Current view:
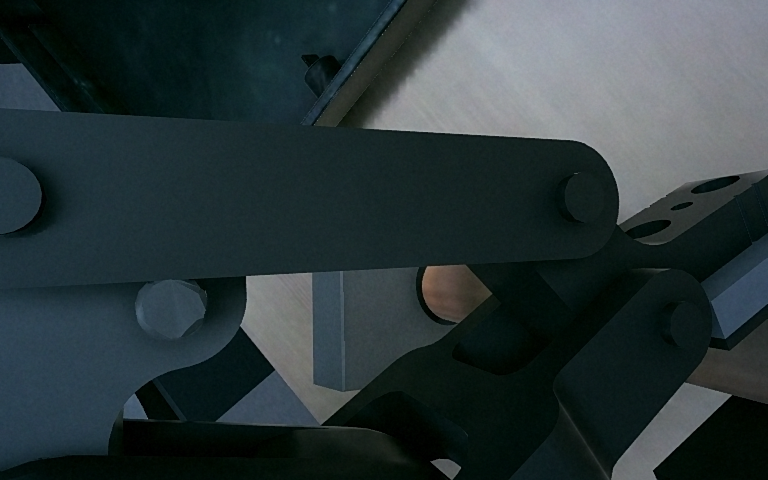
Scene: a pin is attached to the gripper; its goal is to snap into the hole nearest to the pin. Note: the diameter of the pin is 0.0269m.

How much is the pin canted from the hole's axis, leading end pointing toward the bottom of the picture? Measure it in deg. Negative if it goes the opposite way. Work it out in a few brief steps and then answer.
Leading end at x=451, y=285
20 mm back along its center line: x=478, y=288
If it were straight, that would be at x=487, y=281
The difference has a component of 5.7 px toward the bottom of the picture
At about 2.85 px/mm, that's 5.7 / 2.85 = 2.0 mm
Its rear end leans asin(2.0 / 20) = 6° that way, so its leading end points toward the top of the picture
So: -6

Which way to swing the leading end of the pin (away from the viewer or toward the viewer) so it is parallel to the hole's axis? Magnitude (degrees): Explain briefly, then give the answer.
Leading end at x=451, y=285
20 mm back along its center line: x=478, y=288
If it were straight, that would be at x=487, y=281
The difference has a component of 8.8 px toward the viewer
At about 2.13 px/mm, that's 8.8 / 2.13 = 4.1 mm
Its rear end leans asin(4.1 / 20) = 12° that way, so its leading end points away from the viewer
So: Toward, 12°
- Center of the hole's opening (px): x=447, y=286
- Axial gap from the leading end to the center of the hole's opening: 4.7 mm
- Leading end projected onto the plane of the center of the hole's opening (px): x=444, y=286
